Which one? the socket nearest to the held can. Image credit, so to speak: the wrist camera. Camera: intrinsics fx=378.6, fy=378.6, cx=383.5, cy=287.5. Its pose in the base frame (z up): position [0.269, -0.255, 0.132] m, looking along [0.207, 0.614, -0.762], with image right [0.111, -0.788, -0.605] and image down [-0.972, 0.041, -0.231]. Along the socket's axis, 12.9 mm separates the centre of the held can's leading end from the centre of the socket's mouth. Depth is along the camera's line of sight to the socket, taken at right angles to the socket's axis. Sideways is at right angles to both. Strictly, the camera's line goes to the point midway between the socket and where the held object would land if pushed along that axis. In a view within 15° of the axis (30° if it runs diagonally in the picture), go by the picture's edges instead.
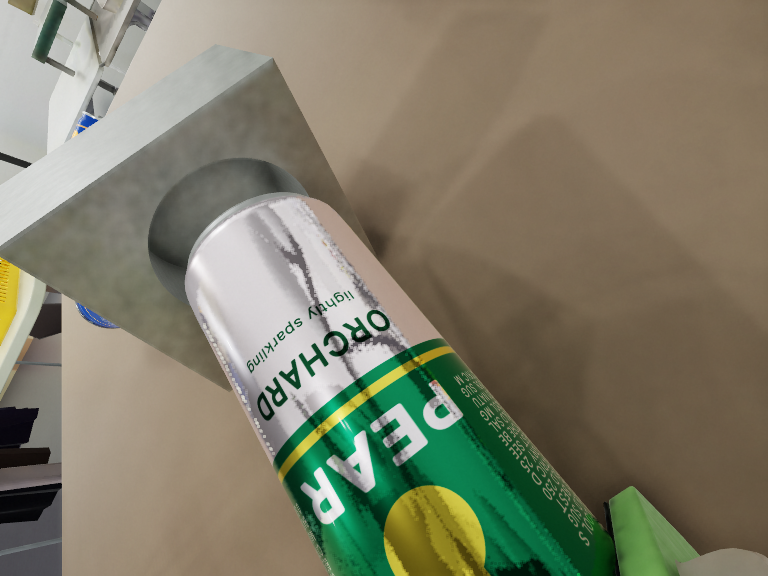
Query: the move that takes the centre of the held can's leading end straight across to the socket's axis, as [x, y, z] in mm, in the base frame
[-2.2, 1.4, 0.8]

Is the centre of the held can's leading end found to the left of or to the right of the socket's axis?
Right

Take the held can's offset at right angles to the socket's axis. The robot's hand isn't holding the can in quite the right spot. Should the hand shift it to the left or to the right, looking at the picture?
It should shift it to the left.

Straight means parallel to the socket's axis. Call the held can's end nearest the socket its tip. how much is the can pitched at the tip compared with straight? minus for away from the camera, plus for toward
+17°

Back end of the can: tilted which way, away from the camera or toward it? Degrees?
Away from the camera, 17°

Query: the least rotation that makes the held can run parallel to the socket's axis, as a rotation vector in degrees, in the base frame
[-10, 6, 14]

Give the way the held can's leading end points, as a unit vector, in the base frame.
[0.71, 0.67, 0.21]
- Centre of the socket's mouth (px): [243, 242]
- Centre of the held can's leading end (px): [264, 252]
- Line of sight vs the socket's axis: 32°
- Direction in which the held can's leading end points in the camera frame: [-0.58, -0.71, 0.40]
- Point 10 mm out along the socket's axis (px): [254, 254]
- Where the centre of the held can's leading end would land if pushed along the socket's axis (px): [248, 236]
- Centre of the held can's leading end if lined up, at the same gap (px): [258, 258]
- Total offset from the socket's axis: 2.8 mm
